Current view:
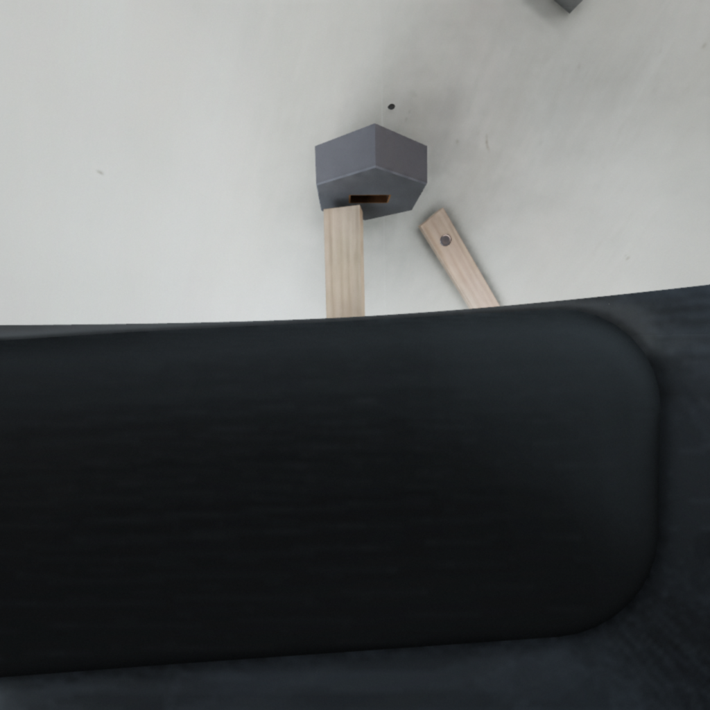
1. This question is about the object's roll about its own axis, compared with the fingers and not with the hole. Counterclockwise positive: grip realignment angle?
-13°
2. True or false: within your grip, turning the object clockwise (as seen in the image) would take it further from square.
False
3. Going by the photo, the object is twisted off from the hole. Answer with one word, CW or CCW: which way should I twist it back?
CW
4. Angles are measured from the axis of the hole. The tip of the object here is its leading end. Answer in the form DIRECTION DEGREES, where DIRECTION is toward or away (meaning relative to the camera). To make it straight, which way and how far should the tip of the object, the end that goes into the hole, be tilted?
toward 3
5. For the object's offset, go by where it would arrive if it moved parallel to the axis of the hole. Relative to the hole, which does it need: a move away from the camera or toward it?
away
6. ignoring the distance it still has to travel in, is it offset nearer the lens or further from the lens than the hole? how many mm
nearer the lens, 4.3 mm
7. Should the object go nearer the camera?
No
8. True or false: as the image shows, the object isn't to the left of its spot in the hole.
False
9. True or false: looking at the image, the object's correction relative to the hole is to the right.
True
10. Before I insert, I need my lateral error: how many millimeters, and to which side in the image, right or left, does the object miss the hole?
12.3 mm, left
